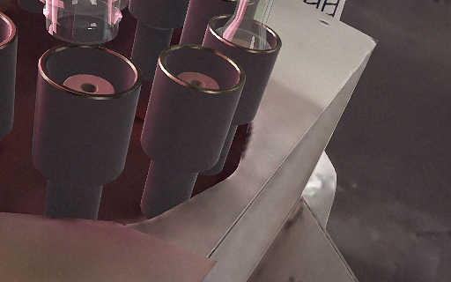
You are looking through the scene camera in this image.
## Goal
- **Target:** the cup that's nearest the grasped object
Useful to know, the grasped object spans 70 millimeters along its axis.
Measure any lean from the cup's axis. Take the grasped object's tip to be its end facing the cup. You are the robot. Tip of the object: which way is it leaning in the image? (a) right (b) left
a
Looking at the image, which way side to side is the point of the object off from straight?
Right
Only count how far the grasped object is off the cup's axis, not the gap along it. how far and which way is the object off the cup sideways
5.3 mm left
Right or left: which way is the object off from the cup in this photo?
It's off to the left.
